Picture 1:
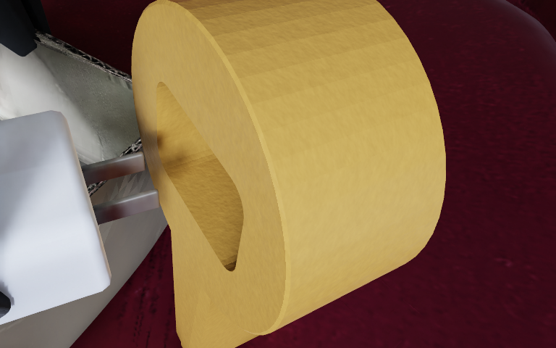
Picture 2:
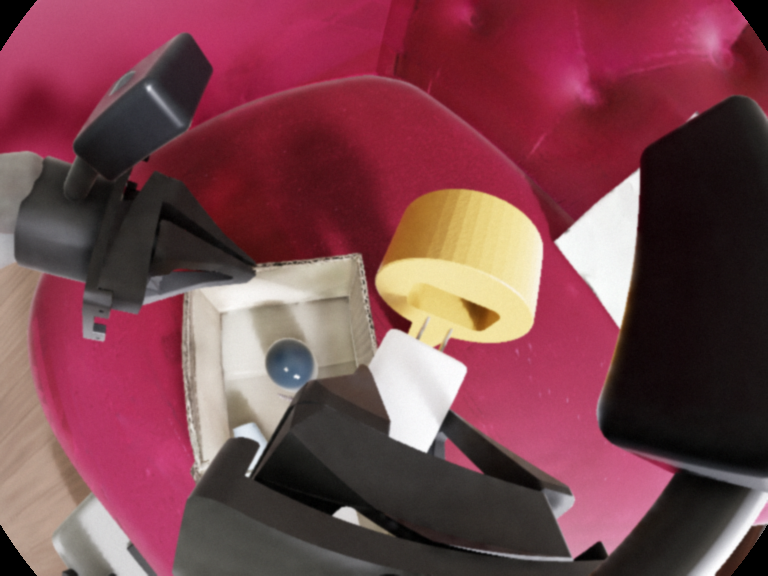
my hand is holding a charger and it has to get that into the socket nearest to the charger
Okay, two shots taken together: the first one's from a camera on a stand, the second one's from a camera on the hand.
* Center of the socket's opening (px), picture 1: (194, 175)
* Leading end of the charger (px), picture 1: (151, 178)
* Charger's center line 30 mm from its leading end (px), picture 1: (19, 213)
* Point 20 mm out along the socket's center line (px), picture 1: (115, 201)
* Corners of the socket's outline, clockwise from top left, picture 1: (156, 70), (247, 201), (232, 282), (157, 158)
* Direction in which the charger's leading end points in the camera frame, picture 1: [0.90, -0.26, 0.34]
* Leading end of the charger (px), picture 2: (439, 323)
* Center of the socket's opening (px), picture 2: (451, 309)
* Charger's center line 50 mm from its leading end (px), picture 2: (392, 415)
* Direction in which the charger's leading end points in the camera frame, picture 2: [0.47, -0.82, 0.34]
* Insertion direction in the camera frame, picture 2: [0.36, -0.84, 0.41]
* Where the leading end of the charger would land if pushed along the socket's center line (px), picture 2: (444, 306)
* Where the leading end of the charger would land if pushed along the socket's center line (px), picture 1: (187, 167)

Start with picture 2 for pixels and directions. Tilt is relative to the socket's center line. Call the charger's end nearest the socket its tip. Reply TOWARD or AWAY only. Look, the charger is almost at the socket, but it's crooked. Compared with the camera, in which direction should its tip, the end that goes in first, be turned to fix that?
AWAY

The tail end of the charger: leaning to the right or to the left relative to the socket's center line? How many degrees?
Left, 7°

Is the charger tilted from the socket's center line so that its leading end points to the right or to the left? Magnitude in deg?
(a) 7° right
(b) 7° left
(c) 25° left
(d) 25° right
a

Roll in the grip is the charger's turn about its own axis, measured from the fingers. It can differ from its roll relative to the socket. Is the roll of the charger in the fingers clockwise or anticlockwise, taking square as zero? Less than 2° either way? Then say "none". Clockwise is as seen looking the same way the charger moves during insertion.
Anticlockwise

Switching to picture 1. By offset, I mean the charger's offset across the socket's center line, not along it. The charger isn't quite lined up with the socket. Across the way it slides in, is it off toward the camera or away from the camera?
away

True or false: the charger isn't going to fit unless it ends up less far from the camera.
True
